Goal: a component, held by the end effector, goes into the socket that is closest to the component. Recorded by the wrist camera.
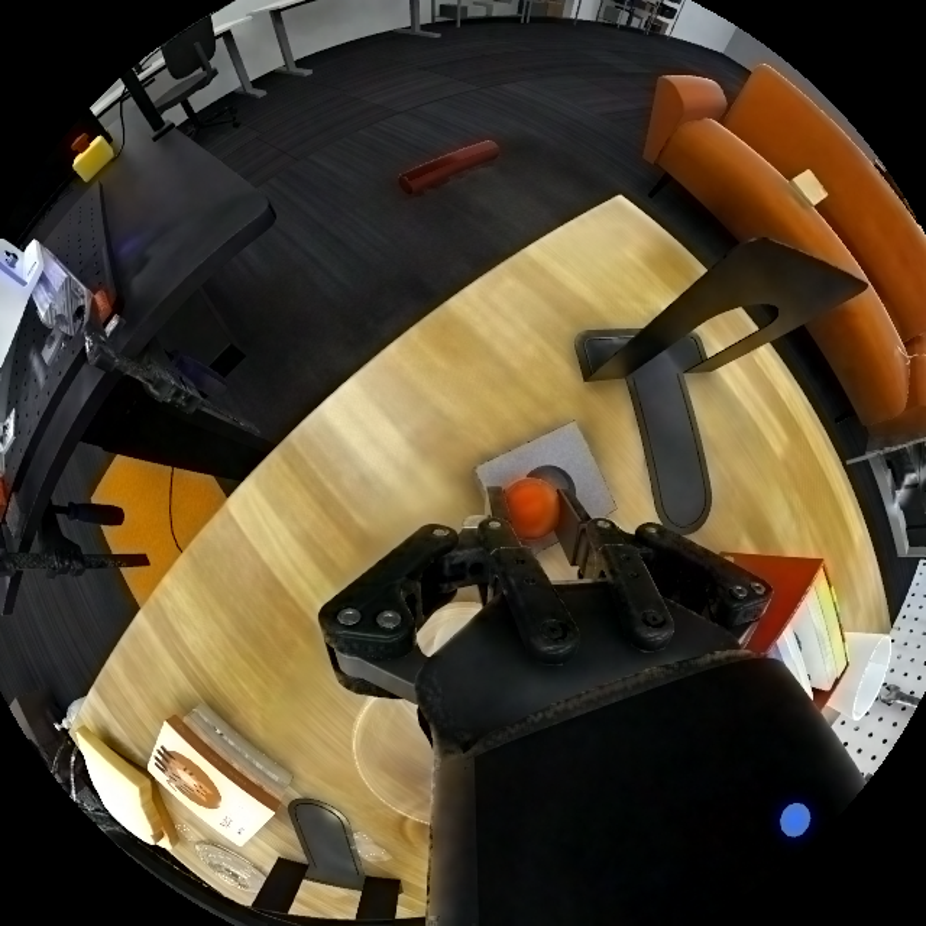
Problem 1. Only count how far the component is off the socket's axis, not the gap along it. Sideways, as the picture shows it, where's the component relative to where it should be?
Too far left

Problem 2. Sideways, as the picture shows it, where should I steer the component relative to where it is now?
Further right

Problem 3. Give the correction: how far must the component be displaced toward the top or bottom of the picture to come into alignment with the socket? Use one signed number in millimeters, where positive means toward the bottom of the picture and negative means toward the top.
-7.8 mm

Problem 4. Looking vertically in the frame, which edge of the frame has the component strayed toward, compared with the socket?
The bottom edge

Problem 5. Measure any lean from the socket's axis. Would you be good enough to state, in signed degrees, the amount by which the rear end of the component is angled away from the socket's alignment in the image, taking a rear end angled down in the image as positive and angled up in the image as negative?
+6.5°
